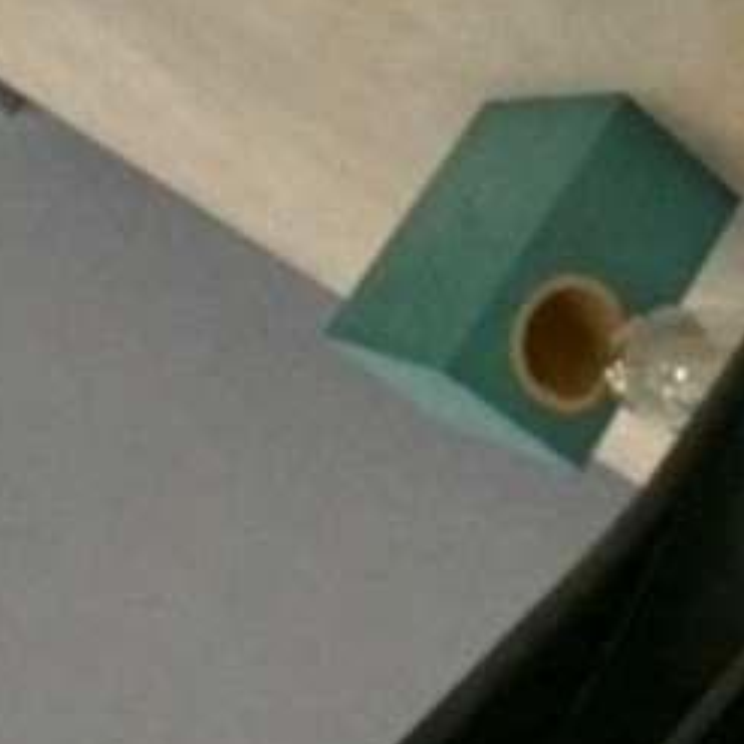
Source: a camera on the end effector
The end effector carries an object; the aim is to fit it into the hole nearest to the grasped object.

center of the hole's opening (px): (570, 344)
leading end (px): (642, 364)
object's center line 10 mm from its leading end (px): (690, 368)
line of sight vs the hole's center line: 30.8°
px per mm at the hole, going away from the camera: 5.9
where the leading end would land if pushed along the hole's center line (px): (532, 338)

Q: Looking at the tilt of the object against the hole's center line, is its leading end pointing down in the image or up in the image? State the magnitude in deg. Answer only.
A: down, 4.6°

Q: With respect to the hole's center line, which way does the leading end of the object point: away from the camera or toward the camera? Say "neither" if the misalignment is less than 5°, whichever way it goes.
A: neither

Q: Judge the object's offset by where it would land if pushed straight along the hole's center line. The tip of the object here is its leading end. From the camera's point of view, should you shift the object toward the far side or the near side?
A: The far side

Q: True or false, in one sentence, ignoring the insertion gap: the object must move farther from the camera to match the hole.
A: True, it must move farther from the camera.
